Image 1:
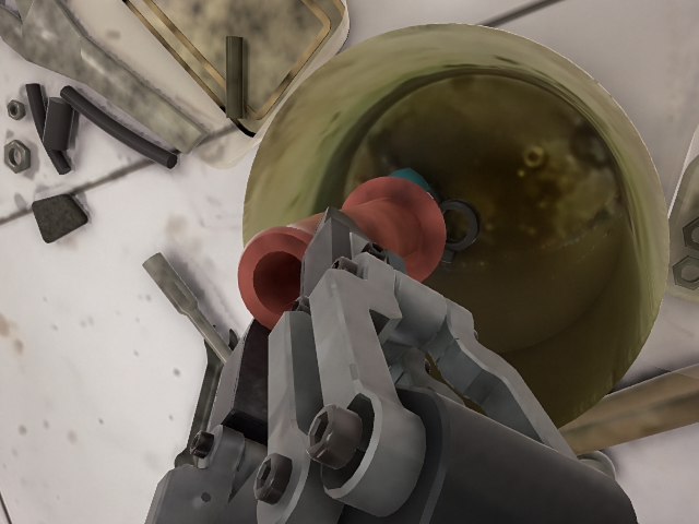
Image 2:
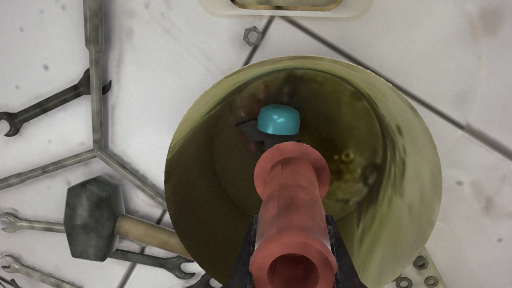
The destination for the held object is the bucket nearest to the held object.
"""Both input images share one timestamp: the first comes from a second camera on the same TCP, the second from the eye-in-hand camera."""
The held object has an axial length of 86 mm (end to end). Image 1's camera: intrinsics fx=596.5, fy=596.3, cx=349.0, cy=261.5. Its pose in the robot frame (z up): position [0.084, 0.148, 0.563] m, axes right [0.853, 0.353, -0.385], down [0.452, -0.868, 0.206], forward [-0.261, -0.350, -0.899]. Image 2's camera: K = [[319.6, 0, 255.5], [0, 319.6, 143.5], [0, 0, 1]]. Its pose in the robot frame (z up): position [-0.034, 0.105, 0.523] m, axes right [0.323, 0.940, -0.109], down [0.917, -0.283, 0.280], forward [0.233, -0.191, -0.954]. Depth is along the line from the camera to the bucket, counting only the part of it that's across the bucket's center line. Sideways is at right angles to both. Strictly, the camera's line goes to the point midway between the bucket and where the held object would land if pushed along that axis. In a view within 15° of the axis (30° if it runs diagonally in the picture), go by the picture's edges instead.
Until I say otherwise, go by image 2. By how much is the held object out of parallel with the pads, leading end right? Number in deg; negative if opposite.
0

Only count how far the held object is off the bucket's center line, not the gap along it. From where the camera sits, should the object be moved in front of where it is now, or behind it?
behind

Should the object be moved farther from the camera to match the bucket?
Yes

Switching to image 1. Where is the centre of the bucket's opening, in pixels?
[426, 251]

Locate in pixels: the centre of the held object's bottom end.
[392, 232]

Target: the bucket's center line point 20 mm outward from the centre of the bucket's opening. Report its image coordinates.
[411, 262]

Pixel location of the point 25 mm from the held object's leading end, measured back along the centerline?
[368, 243]

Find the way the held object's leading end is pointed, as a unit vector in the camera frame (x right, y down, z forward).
[0.39, -0.19, 0.90]

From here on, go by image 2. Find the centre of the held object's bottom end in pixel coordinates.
[291, 176]

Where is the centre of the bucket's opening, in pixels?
[296, 197]

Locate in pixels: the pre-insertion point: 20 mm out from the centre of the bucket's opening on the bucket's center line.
[296, 213]

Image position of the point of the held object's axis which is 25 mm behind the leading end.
[291, 195]

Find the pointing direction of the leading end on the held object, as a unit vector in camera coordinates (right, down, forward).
[0.10, -0.27, 0.96]

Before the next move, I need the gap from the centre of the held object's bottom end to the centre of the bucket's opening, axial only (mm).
3.4

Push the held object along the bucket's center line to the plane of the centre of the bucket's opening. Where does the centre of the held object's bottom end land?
[291, 174]

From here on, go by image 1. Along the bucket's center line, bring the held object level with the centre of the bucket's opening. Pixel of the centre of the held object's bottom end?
[394, 231]

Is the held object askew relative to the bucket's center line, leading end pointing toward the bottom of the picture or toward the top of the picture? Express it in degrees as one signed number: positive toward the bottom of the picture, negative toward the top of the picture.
1
